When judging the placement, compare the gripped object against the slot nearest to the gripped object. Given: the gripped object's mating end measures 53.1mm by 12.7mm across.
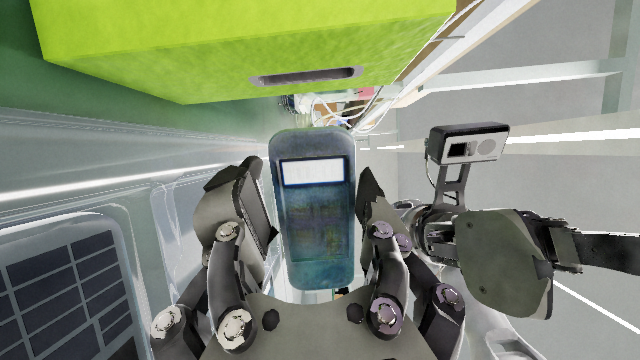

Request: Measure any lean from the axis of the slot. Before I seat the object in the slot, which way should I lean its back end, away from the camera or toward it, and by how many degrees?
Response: Toward the camera, by 14 degrees.
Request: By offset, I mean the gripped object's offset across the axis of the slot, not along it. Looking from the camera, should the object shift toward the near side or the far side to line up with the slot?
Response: Far side
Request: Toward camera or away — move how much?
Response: 3.1 mm away from the camera.
